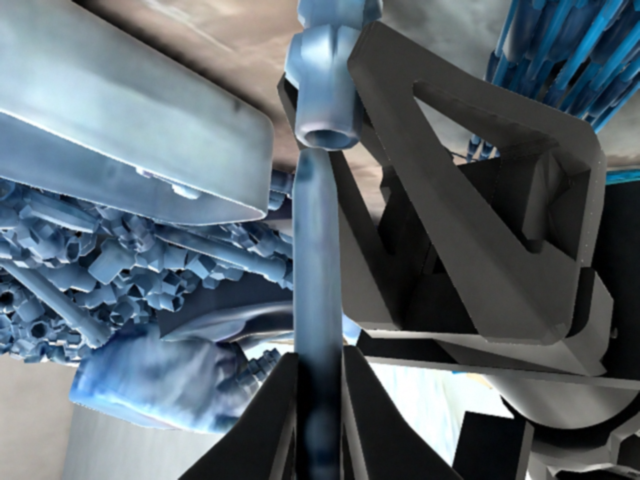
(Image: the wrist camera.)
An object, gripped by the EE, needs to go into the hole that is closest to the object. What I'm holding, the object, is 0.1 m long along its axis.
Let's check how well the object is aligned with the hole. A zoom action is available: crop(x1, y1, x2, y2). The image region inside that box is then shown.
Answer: crop(200, 70, 460, 330)
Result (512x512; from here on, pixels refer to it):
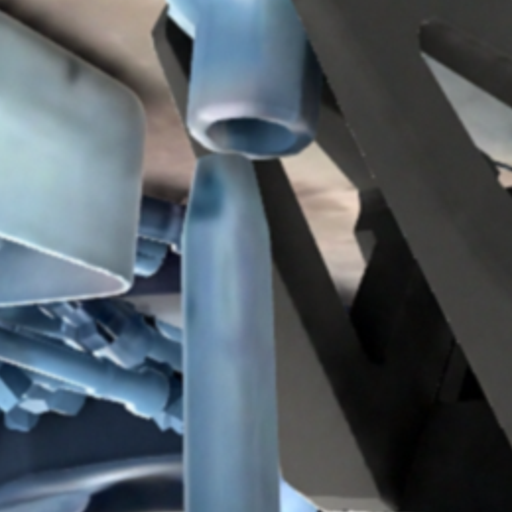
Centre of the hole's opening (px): [251, 135]
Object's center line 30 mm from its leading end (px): [230, 413]
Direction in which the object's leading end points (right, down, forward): [-0.03, -0.98, 0.21]
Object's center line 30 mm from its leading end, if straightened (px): [200, 413]
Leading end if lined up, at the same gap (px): [249, 153]
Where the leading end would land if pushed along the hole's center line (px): [225, 145]
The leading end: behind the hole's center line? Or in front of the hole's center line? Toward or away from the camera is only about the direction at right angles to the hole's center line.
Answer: Behind
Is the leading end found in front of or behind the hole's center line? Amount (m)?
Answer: Behind, 0.0039 m
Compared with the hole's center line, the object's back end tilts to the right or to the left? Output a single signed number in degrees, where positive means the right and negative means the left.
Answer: 6
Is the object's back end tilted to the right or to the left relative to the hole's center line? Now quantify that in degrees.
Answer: Right, 6°
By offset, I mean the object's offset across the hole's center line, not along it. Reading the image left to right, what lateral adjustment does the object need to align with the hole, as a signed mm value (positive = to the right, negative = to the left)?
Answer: +2.9 mm
